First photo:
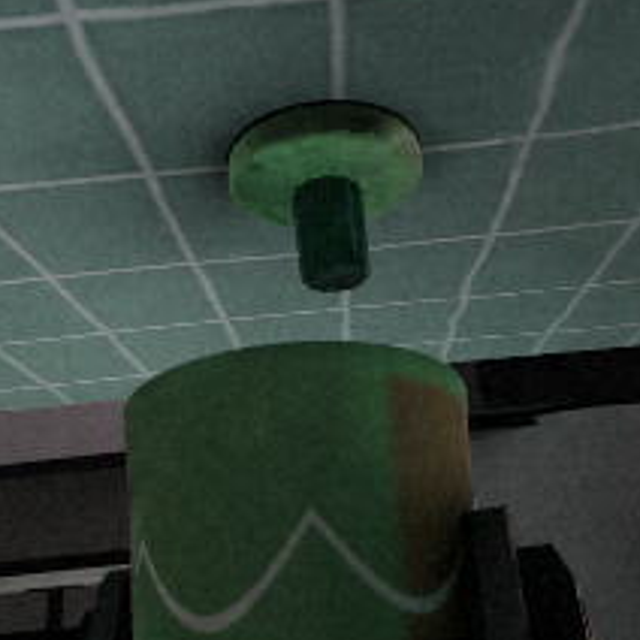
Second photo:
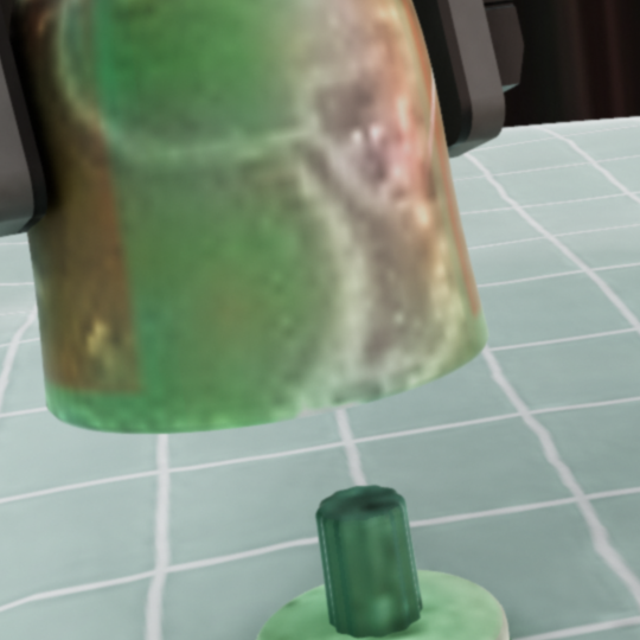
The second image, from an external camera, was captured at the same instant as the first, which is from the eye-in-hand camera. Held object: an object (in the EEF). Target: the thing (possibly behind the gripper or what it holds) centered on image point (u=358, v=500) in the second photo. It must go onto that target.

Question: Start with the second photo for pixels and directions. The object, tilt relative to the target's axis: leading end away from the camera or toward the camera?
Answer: Toward
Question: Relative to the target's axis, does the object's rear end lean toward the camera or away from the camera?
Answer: Away
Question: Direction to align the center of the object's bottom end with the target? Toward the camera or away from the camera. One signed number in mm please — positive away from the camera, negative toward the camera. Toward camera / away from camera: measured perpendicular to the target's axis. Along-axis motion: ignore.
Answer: 2.6
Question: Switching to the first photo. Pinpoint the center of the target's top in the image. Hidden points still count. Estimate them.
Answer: (335, 282)
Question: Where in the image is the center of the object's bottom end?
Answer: (296, 407)
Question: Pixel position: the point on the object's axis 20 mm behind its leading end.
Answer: (305, 520)
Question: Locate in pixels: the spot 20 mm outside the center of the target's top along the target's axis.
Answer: (346, 385)
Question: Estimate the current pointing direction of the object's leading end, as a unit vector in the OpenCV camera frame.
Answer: [-0.09, -0.89, 0.45]
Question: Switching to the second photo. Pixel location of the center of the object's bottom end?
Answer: (270, 370)
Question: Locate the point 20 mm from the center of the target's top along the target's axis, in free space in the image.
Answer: (339, 371)
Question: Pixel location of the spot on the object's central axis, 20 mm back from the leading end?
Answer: (247, 225)
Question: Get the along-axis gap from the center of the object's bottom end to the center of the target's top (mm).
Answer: 22.5 mm
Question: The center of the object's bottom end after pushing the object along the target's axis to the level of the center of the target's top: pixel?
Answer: (295, 518)
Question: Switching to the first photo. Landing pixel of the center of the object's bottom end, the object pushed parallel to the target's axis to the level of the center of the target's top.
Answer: (287, 291)
